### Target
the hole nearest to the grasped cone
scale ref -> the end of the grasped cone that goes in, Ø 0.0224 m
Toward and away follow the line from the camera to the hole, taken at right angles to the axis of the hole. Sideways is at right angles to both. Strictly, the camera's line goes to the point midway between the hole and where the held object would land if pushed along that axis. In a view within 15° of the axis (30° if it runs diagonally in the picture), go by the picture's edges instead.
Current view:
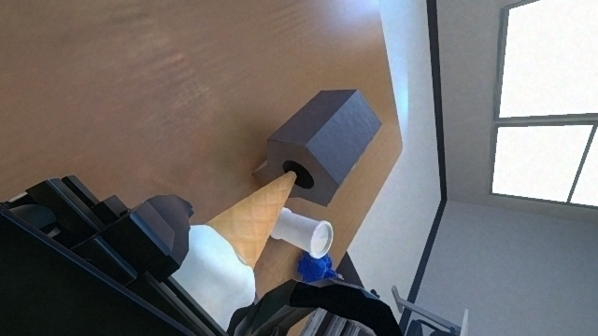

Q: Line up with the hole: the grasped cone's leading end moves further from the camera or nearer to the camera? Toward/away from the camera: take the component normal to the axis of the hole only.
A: Further
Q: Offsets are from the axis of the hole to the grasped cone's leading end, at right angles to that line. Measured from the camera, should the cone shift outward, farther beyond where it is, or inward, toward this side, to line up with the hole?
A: Outward
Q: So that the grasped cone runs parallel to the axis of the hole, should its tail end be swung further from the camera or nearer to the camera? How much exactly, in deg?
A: 5° further
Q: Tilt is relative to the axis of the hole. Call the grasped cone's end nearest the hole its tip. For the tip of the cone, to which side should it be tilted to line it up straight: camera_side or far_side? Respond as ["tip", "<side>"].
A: ["tip", "camera_side"]
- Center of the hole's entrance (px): (297, 175)
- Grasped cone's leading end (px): (294, 173)
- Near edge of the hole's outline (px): (304, 167)
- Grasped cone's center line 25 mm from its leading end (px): (266, 204)
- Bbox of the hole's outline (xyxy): [282, 160, 314, 189]
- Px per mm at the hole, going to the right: 1.7
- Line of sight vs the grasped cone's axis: 57°
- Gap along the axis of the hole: 3.7 mm
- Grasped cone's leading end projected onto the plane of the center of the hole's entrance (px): (297, 169)
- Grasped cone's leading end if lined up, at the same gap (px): (294, 179)
